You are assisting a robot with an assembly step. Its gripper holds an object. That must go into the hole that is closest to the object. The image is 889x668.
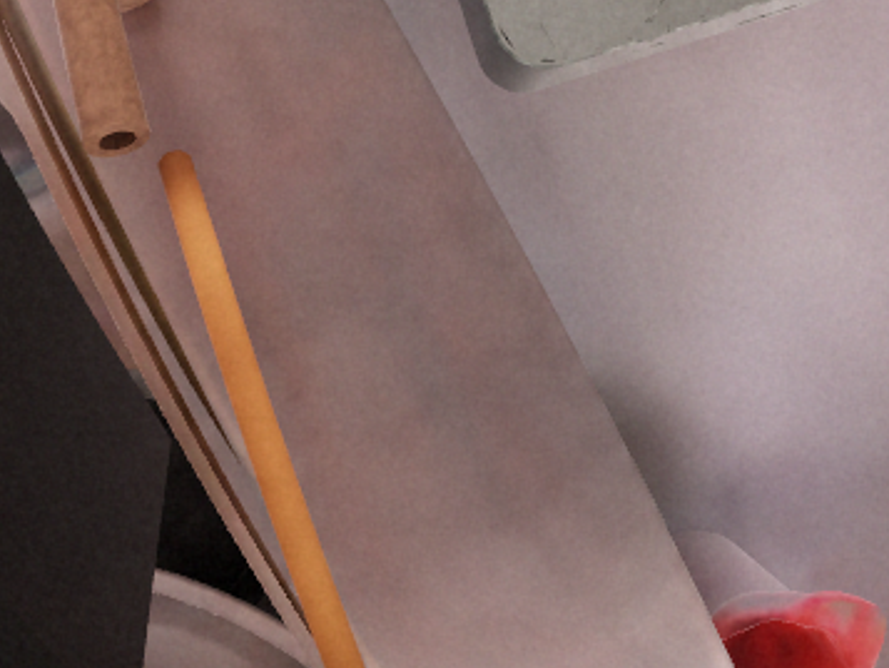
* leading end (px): (172, 156)
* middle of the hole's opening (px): (117, 140)
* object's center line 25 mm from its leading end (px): (208, 271)
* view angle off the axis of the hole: 62.9°
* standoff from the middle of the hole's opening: 5.5 mm
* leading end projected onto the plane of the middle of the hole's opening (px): (166, 132)
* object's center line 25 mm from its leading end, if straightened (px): (205, 271)

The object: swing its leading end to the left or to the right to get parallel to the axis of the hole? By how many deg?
1.2° right

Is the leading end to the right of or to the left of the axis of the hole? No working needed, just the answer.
right

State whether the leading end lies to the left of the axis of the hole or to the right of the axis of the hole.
right

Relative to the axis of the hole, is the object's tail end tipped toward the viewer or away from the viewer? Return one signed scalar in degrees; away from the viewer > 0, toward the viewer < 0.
+1.0

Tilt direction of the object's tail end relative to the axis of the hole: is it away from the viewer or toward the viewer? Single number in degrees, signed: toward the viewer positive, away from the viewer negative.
-1.0

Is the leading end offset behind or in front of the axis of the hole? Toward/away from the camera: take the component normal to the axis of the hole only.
behind
